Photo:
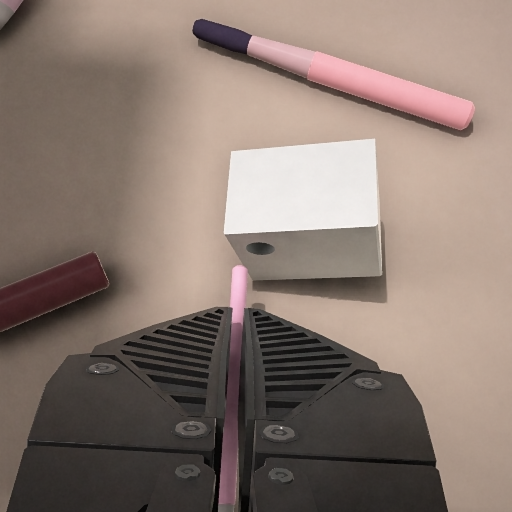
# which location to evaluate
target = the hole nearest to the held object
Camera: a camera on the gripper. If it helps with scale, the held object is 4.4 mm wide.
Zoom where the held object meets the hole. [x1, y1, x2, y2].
[160, 190, 320, 350]
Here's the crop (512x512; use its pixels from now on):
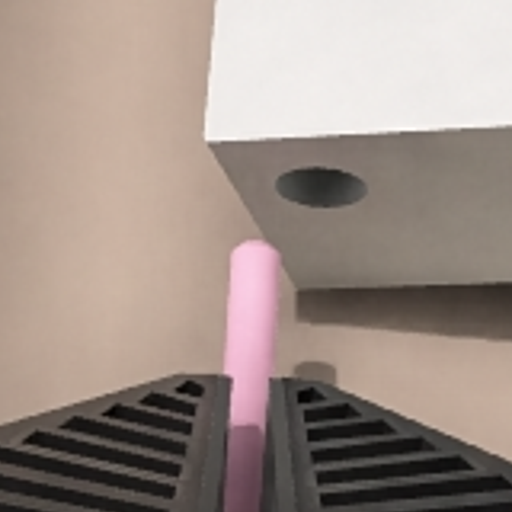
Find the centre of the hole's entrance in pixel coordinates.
(321, 188)
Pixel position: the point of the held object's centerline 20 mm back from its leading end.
(244, 462)
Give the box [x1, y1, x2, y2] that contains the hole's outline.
[274, 167, 367, 207]
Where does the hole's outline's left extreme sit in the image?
(274, 184)
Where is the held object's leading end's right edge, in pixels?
(281, 248)
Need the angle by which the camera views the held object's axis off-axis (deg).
66 deg
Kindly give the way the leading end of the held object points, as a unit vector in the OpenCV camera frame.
[0.04, -0.91, 0.42]
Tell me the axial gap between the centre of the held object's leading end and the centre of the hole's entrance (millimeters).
5 mm
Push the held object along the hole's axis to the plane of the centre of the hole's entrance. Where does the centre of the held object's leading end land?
(260, 194)
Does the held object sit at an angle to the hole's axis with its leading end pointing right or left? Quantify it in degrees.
Left, 1 deg
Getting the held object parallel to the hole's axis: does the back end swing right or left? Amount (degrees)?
Left, 1 deg
